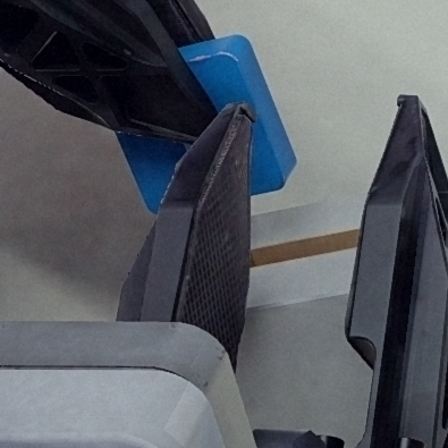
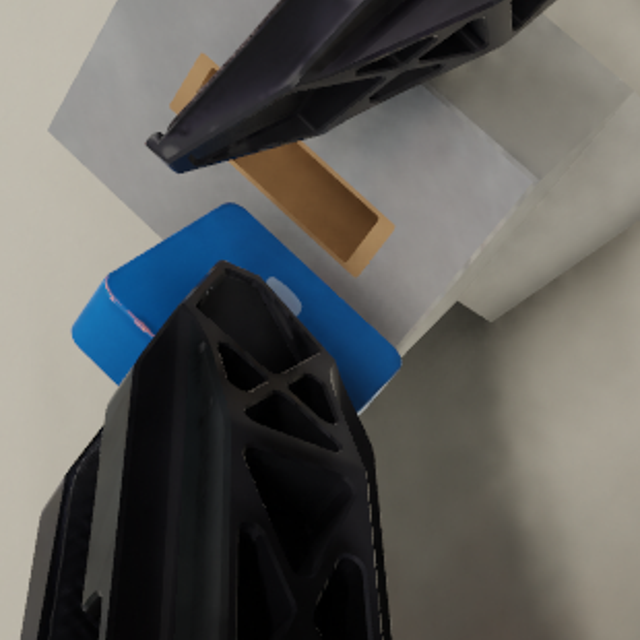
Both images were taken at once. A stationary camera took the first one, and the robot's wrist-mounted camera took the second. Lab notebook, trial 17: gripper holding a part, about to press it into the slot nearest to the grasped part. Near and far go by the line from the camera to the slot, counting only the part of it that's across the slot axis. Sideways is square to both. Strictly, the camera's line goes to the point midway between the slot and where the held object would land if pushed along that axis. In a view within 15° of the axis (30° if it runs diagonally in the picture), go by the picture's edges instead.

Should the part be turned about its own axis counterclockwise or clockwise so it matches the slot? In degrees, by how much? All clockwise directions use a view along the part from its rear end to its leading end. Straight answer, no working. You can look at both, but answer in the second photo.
0°
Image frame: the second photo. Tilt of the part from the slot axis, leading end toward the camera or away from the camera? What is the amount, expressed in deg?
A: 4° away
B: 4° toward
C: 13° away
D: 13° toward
A
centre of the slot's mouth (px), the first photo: (314, 246)
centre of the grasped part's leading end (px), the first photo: (225, 193)
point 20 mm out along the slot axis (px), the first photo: (283, 158)
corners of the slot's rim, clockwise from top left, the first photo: (250, 249), (393, 221), (381, 242), (234, 270)
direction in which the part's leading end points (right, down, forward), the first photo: [0.32, 0.88, 0.34]
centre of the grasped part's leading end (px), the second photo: (302, 298)
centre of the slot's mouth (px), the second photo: (278, 164)
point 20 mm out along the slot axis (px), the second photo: (201, 214)
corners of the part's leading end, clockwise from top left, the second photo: (235, 197), (407, 357), (370, 400), (202, 243)
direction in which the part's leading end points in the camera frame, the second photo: [0.42, -0.24, 0.87]
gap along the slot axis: 14.0 mm
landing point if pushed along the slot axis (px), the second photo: (351, 258)
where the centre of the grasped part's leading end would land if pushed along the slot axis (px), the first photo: (247, 252)
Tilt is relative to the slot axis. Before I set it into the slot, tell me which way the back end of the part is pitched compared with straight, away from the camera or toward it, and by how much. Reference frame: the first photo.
Toward the camera by 4°
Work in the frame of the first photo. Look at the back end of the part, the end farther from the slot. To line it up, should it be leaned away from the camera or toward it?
Away
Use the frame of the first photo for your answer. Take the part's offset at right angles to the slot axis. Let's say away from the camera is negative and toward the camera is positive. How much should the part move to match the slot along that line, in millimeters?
+10.4 mm
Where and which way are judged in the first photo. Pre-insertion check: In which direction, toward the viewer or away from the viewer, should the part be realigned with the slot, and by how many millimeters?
Toward the viewer, 10.4 mm
